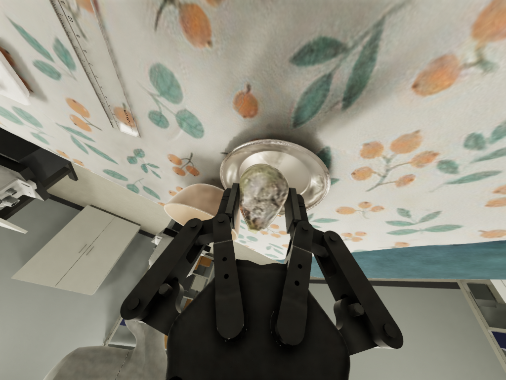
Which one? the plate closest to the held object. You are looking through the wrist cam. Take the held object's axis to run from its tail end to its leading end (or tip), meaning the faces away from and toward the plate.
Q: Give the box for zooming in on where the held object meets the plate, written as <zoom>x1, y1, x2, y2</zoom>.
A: <zoom>140, 10, 420, 290</zoom>
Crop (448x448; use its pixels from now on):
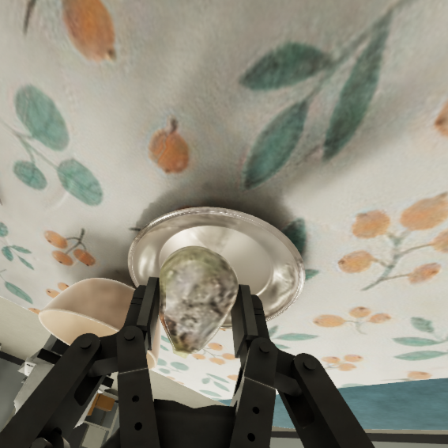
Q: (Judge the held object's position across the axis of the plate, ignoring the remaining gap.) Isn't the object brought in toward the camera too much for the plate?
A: Yes
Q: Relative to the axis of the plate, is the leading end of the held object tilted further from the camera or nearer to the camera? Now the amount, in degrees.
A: further, 14 degrees
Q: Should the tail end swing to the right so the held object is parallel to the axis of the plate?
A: no
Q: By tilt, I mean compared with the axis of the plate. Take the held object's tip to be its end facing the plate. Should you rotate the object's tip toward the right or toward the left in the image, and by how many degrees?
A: Toward the right, 7°
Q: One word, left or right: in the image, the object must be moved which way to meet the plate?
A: right
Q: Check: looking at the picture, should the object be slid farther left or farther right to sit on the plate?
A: Farther right
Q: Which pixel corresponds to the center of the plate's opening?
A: (209,284)
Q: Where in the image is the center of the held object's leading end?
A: (195,302)
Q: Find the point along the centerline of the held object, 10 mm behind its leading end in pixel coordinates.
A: (195,313)
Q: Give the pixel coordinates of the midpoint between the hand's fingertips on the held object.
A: (196,296)
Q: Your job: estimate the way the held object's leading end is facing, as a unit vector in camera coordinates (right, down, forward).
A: [0.06, -0.61, 0.79]
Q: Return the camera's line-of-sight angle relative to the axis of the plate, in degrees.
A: 50 degrees
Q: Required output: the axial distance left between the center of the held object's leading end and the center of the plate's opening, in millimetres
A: 41 mm
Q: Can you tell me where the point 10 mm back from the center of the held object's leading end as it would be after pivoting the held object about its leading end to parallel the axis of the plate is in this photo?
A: (192,315)
